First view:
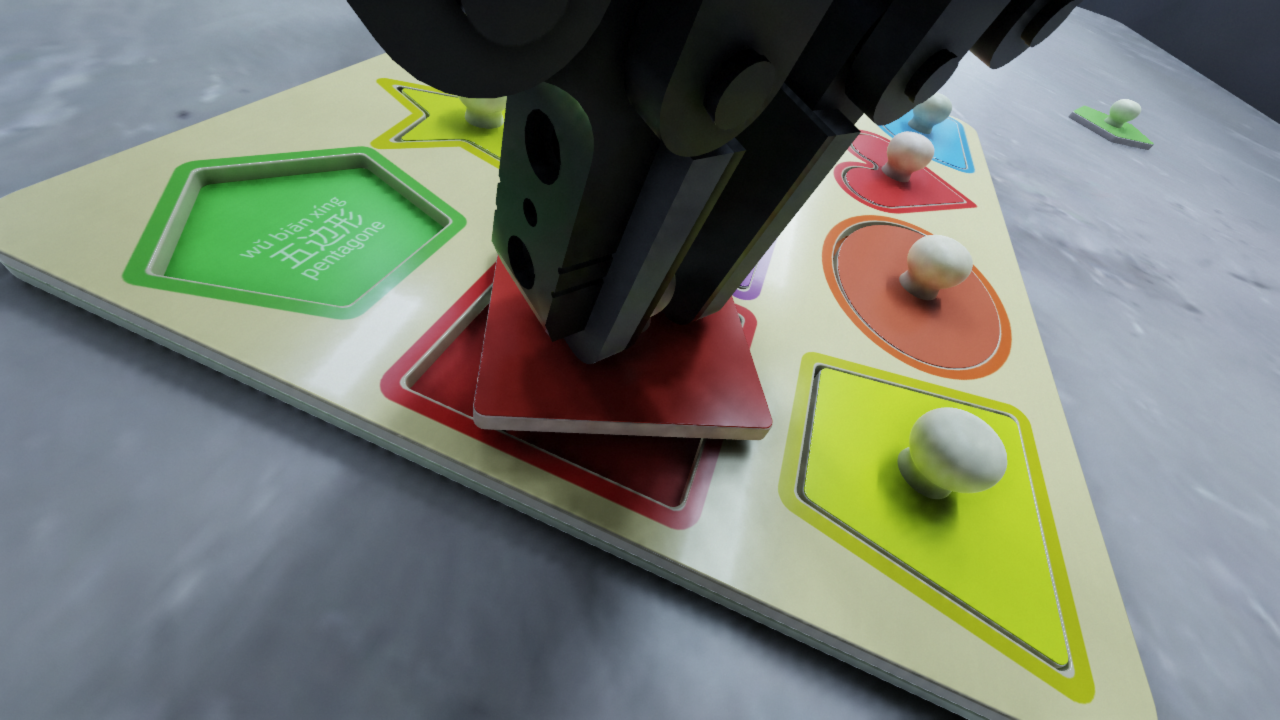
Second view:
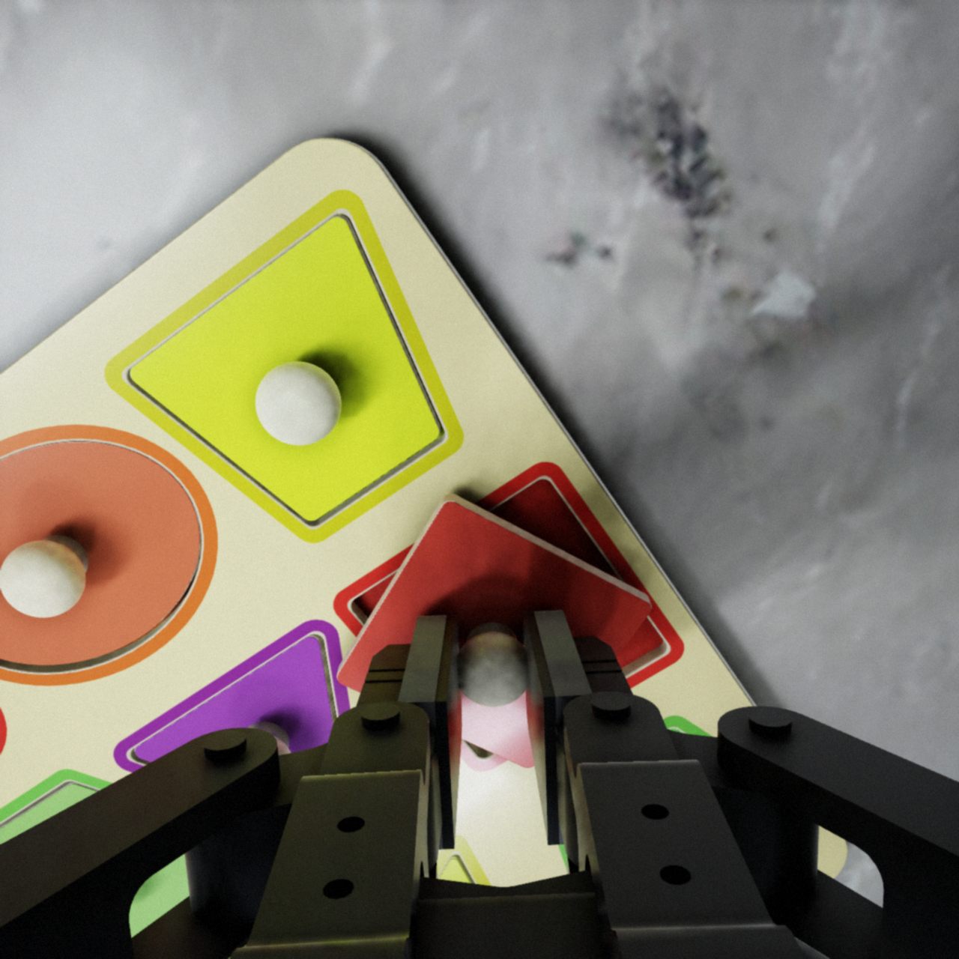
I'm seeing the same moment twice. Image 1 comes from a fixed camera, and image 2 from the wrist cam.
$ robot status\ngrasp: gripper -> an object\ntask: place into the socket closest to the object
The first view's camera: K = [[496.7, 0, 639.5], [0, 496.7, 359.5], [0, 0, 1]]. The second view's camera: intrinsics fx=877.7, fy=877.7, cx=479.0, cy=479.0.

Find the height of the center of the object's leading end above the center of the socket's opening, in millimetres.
2.2

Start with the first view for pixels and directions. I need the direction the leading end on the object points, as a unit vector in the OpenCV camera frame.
[-0.21, 0.66, 0.72]

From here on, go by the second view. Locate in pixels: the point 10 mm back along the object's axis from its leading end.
[493, 666]

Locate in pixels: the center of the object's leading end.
[491, 634]

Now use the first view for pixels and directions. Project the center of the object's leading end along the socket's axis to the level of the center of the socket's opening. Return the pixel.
[617, 338]

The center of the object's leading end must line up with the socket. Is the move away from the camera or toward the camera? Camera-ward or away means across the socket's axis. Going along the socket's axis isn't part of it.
Toward

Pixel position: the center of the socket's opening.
[598, 345]

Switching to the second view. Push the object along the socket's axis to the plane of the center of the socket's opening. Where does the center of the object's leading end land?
[490, 628]

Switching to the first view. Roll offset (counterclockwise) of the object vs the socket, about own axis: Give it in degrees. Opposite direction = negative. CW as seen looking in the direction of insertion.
25

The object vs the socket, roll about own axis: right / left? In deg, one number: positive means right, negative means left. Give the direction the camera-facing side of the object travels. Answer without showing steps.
25

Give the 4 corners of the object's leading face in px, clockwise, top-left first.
[501, 240], [713, 266], [767, 441], [471, 429]

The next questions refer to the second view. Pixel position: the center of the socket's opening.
[511, 627]

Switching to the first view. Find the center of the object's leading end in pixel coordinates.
[619, 329]

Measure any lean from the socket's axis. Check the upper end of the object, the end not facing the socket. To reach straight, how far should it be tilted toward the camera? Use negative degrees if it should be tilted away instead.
2°

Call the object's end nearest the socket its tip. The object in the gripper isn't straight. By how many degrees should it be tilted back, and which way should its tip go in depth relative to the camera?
2°, tip away from the camera

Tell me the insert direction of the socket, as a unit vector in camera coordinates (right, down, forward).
[-0.22, 0.63, 0.74]

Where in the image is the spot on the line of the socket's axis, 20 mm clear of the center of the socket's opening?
[620, 250]

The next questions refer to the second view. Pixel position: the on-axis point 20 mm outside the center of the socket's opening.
[520, 690]
